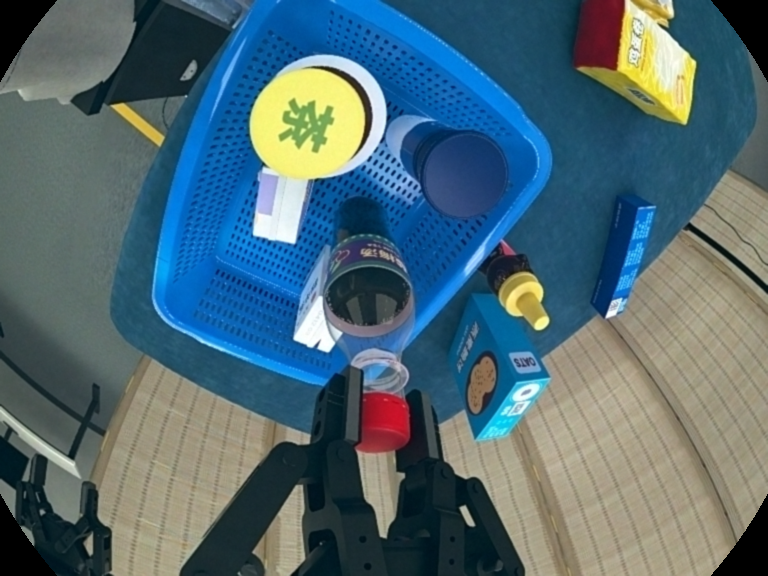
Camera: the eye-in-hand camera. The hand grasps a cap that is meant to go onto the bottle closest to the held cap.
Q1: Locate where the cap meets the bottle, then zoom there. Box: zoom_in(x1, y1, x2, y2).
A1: zoom_in(330, 360, 440, 470)
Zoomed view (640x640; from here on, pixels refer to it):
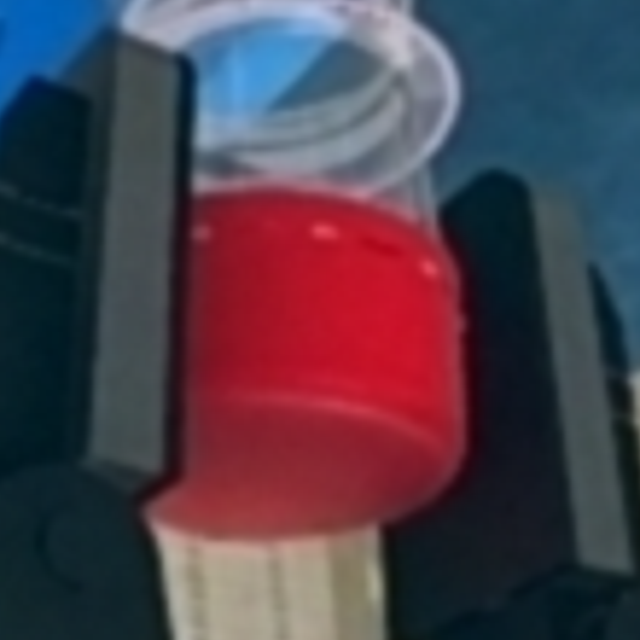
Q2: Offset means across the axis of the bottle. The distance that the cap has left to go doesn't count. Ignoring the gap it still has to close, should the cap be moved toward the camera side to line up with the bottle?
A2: No
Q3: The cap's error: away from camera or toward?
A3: Toward the camera.
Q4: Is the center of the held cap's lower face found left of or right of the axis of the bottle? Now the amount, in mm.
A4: left, 2.3 mm
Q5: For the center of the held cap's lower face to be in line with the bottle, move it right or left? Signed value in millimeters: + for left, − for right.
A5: -2.3
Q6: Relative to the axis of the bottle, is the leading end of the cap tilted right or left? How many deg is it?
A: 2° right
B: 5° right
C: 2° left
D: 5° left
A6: B
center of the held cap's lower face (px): [267, 289]
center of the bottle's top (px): [293, 270]
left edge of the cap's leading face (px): [79, 291]
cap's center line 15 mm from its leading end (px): [266, 453]
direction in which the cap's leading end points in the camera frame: [-0.01, -0.59, 0.81]
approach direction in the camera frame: [-0.11, -0.58, 0.81]
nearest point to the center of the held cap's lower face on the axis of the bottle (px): [297, 306]
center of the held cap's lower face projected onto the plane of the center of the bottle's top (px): [263, 253]
